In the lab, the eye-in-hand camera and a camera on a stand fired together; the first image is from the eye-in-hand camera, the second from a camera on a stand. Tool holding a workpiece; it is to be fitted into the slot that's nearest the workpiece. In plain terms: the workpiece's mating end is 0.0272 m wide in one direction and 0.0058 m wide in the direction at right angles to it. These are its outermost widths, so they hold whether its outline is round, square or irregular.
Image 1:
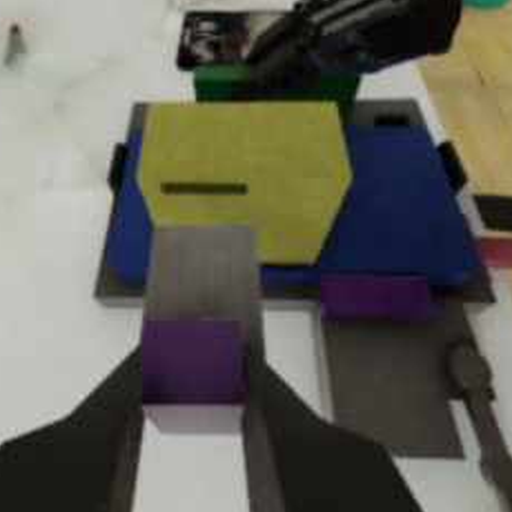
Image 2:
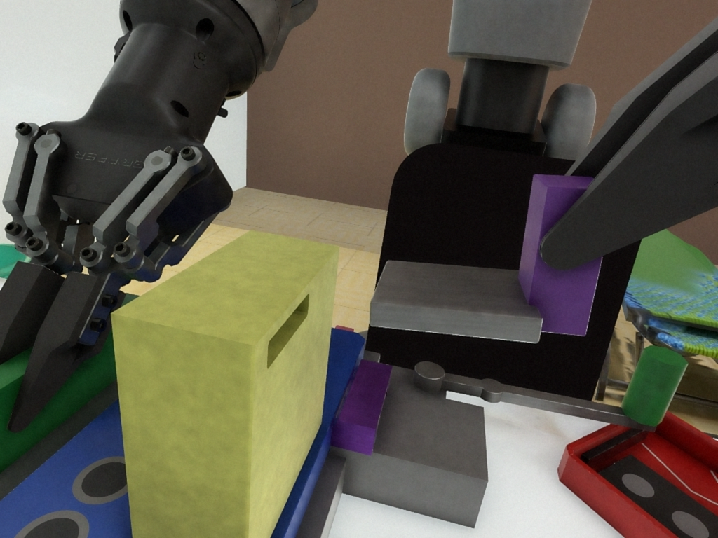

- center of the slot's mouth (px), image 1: x=204, y=189
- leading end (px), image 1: x=205, y=229
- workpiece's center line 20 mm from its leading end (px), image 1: x=203, y=305
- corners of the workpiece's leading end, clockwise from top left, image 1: x=153, y=224, x=255, y=223, x=255, y=234, x=156, y=235
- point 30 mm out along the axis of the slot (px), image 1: x=199, y=282
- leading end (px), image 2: x=378, y=289
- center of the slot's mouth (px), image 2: x=290, y=327
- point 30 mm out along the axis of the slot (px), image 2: x=409, y=352
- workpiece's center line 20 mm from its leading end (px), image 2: x=465, y=297
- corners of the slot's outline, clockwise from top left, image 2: x=309, y=291, x=307, y=315, x=266, y=370, x=268, y=342
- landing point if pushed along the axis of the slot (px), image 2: x=296, y=273
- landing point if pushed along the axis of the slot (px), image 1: x=208, y=166
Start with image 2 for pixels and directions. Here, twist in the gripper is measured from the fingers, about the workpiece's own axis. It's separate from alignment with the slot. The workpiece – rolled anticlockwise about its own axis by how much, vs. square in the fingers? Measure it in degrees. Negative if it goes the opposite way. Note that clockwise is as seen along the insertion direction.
+6
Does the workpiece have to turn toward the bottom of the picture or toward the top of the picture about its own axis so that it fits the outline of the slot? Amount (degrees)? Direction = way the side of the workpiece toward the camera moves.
0°
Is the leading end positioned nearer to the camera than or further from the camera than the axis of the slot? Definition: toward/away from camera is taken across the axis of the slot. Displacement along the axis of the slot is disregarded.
nearer
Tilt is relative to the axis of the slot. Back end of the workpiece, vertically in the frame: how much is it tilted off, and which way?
6°, up
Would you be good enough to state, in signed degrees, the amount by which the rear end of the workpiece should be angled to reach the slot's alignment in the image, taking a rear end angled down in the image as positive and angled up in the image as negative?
+6°
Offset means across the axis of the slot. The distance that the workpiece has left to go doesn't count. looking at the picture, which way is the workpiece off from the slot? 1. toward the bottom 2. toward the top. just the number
2
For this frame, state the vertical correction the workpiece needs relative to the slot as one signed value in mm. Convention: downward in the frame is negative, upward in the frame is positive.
-13.1 mm
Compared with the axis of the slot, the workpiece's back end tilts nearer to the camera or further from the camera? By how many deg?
1° nearer
